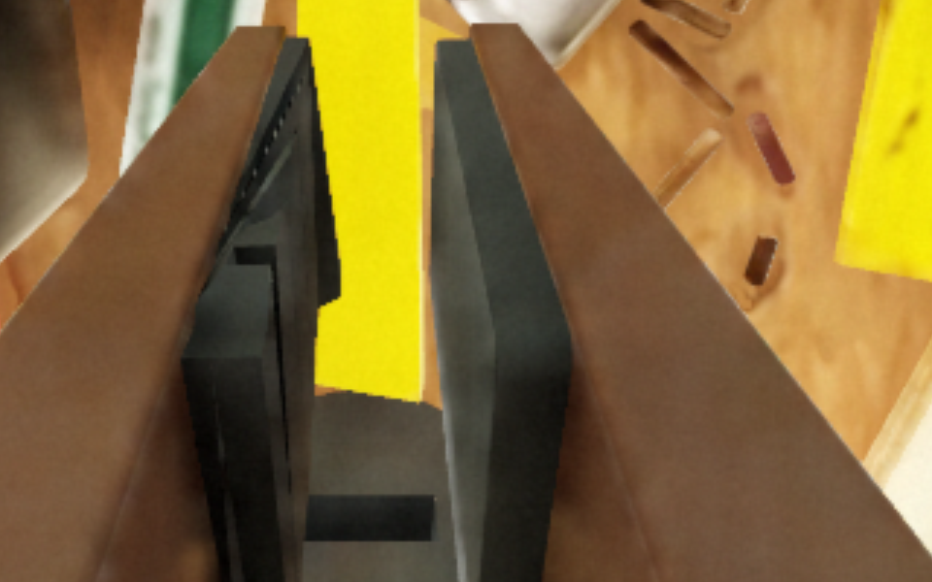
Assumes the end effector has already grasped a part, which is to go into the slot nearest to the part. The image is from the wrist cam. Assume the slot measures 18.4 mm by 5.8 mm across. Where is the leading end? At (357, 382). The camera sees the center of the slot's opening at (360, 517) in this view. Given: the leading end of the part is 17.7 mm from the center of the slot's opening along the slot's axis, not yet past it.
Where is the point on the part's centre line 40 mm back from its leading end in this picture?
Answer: (359, 63)

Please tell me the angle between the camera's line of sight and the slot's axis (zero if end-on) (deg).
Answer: 34°

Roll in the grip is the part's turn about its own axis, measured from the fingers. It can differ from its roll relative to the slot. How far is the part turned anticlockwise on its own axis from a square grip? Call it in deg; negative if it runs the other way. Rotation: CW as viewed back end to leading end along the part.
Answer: -11

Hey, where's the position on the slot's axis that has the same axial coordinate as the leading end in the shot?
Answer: (361, 413)

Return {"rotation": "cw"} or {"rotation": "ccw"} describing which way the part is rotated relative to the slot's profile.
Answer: {"rotation": "cw"}

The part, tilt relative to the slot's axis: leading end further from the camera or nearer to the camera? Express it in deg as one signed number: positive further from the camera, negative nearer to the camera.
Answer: -1

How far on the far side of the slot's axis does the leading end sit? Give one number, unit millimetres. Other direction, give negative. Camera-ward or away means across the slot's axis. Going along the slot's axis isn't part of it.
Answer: 4.3

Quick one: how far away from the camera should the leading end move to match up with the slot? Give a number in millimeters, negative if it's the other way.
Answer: -4.3

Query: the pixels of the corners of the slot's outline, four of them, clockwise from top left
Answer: (286, 495), (434, 495), (438, 540), (281, 541)

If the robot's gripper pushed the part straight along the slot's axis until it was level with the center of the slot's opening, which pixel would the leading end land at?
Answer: (357, 484)

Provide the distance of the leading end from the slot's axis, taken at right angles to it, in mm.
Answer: 4.4 mm
